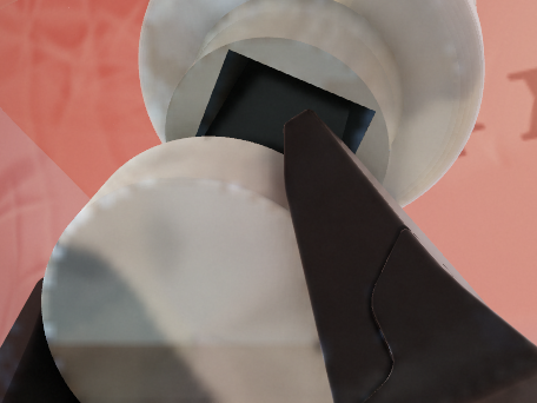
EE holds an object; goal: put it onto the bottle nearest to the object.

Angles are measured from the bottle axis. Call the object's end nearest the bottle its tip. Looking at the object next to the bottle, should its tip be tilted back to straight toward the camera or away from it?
Its tip should be tilted back toward the camera.

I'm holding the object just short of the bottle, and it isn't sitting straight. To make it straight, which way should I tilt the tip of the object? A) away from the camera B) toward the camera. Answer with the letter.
B

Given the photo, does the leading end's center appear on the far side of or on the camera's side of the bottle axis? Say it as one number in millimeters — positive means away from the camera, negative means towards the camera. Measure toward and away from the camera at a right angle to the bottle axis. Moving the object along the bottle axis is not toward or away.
15.1

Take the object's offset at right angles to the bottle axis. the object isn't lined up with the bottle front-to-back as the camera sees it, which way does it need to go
forward, toward the camera

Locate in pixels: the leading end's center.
(219, 276)

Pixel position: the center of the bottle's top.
(273, 145)

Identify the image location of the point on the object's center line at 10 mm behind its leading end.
(203, 313)

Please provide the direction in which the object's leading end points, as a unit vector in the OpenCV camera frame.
[0.24, -0.31, 0.92]

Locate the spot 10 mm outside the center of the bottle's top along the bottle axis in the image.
(258, 178)

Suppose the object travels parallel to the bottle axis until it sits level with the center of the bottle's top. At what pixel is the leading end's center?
(239, 230)
